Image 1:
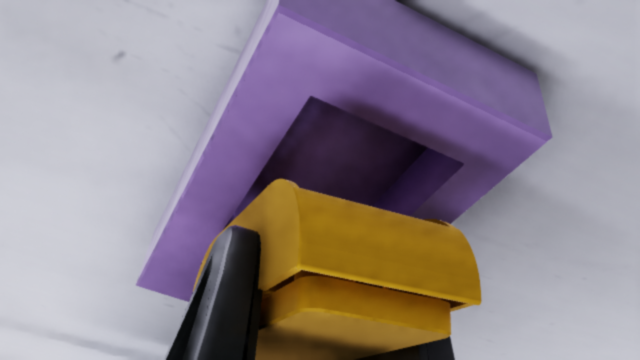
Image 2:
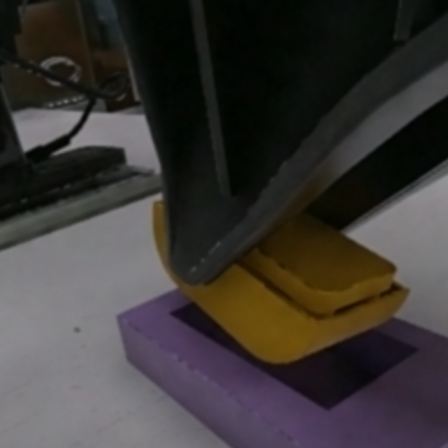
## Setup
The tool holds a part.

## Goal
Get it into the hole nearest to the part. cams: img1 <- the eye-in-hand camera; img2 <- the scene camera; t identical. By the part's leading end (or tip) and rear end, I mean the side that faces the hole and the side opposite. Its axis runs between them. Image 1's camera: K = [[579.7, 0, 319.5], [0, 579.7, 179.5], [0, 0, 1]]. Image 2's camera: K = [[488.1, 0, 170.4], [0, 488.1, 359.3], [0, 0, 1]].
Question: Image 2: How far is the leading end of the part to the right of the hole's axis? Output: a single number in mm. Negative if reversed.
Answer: -6.3
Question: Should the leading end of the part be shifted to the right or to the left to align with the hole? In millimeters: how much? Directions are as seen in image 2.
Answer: 6.3 mm right
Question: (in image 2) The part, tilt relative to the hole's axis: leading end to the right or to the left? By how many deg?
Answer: 15 degrees left
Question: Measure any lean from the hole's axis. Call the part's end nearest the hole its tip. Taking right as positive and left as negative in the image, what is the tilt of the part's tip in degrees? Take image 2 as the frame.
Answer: -15°
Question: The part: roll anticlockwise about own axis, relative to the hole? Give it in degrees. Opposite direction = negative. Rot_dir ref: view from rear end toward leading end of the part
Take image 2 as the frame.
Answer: -1
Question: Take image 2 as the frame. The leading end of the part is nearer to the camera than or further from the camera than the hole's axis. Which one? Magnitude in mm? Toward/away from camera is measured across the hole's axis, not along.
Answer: 3.0 mm further
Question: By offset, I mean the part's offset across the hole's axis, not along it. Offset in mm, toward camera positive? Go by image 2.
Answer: -3.0 mm
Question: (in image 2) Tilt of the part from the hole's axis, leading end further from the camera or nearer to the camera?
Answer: further
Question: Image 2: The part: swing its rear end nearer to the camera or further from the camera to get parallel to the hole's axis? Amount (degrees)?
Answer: 5 degrees further
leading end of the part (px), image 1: (312, 229)
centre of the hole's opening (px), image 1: (314, 221)
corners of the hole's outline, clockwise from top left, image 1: (310, 95), (465, 163), (317, 303), (200, 264)
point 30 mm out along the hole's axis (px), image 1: (299, 346)
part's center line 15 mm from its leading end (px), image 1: (307, 301)
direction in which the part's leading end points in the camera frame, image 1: [0.06, -0.90, 0.43]
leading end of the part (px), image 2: (254, 302)
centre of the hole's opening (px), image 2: (278, 329)
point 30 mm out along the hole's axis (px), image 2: (275, 227)
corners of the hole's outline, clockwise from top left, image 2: (167, 313), (247, 276), (420, 349), (327, 411)
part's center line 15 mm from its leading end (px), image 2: (266, 255)
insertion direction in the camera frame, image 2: [0.15, 0.81, 0.56]
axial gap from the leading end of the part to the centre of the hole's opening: 7.5 mm
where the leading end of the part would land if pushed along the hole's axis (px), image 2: (256, 324)
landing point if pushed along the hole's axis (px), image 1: (316, 201)
